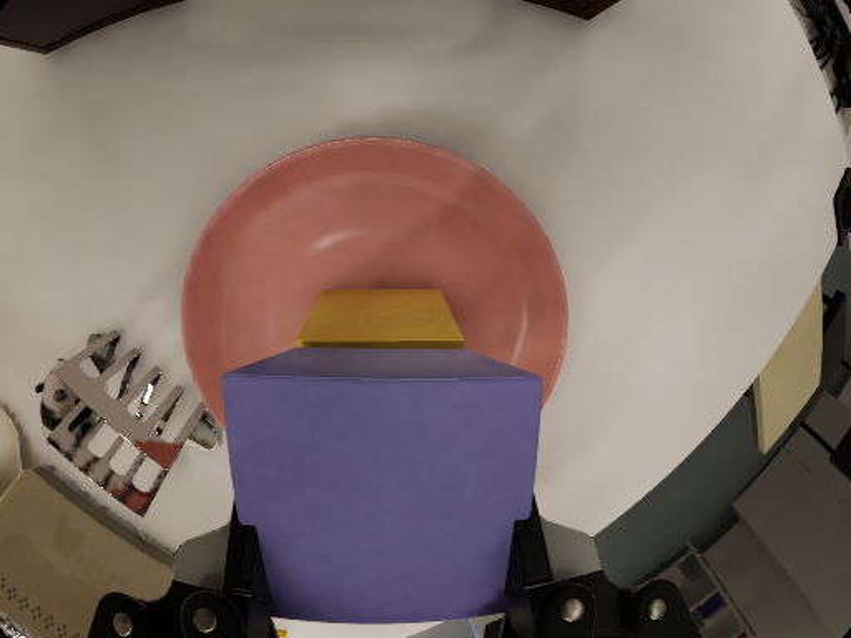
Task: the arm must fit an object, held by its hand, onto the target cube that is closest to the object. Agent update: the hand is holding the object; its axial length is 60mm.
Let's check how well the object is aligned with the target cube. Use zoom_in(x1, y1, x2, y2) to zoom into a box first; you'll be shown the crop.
zoom_in(110, 158, 590, 638)
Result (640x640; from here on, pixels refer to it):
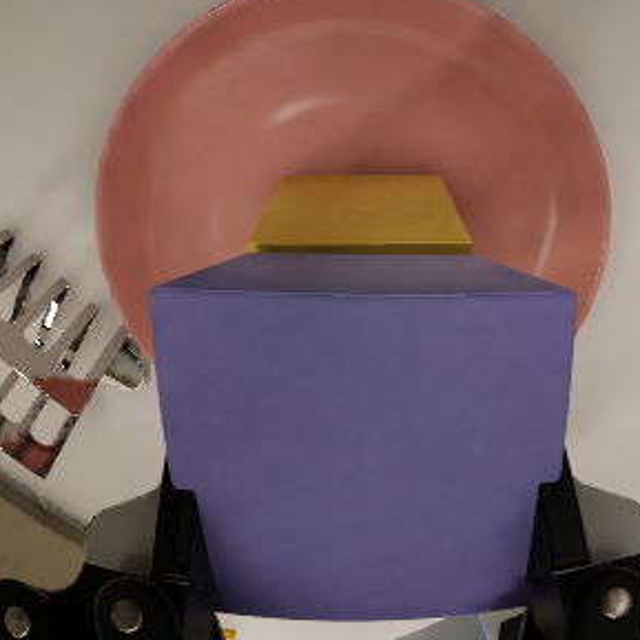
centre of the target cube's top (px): (361, 340)
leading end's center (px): (363, 366)
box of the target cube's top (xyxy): [244, 242, 474, 414]
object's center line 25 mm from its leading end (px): (363, 402)
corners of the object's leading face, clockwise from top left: (247, 251), (478, 254), (470, 459), (259, 461)
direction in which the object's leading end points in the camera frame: [-0.12, 0.00, 0.99]
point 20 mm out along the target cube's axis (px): (362, 386)
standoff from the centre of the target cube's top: 13 mm
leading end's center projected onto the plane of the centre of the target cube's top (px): (362, 337)

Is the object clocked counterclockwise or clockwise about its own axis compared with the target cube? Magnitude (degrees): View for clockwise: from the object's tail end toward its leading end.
1° clockwise

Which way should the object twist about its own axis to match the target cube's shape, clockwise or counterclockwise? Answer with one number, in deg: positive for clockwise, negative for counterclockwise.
-1

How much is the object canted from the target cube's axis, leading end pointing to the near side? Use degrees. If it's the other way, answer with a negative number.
-21

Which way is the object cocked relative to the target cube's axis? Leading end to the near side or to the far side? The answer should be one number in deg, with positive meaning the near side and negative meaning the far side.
-21
